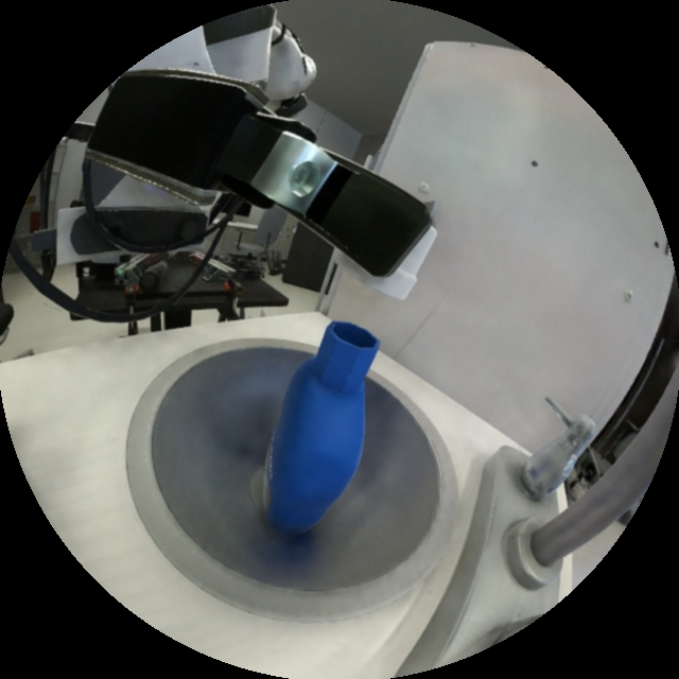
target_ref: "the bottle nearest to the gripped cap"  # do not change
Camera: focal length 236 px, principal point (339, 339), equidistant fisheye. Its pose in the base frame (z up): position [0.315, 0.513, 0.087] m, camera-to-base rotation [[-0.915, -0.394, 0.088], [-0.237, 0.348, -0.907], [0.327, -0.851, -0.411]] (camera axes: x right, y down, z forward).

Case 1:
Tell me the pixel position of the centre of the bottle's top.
(354, 334)
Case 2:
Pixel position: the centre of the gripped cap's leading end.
(369, 277)
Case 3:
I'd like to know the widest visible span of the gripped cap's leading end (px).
82 px
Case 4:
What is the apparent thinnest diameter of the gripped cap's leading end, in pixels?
15 px
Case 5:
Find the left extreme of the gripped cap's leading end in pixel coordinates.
(334, 257)
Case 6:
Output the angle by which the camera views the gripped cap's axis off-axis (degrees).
80°
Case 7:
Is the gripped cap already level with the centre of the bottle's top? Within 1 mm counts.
no
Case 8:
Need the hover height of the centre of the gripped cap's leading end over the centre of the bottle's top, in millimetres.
20.5 mm
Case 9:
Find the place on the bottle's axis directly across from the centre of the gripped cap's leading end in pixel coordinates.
(376, 279)
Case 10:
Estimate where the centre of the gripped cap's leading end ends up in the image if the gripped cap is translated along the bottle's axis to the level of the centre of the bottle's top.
(347, 334)
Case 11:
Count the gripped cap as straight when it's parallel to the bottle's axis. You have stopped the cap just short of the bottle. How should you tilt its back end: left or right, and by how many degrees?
Left, 9°
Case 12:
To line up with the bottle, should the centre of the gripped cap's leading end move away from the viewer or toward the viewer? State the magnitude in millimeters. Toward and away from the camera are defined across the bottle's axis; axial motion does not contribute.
away, 2.4 mm
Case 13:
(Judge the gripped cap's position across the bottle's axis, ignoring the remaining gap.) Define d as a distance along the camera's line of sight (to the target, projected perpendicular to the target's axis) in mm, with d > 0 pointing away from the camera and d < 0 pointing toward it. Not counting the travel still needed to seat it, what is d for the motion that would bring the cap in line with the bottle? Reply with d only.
2.4
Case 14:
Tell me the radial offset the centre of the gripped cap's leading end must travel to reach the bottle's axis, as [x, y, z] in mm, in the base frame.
[-2.2, -2.5, 0.0]
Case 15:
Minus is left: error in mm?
-2.3 mm
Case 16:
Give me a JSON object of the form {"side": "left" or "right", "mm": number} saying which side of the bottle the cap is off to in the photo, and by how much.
{"side": "left", "mm": 2.3}
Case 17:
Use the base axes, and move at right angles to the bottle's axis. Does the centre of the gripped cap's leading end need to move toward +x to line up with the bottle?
no
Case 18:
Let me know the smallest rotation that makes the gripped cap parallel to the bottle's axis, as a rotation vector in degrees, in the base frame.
[2, 9, 0]
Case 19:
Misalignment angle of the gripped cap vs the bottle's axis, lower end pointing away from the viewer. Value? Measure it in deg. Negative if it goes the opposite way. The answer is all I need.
3
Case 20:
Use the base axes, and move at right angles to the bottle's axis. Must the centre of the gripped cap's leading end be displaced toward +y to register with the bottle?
no
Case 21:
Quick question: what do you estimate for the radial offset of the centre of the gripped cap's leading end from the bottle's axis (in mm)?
3.4 mm
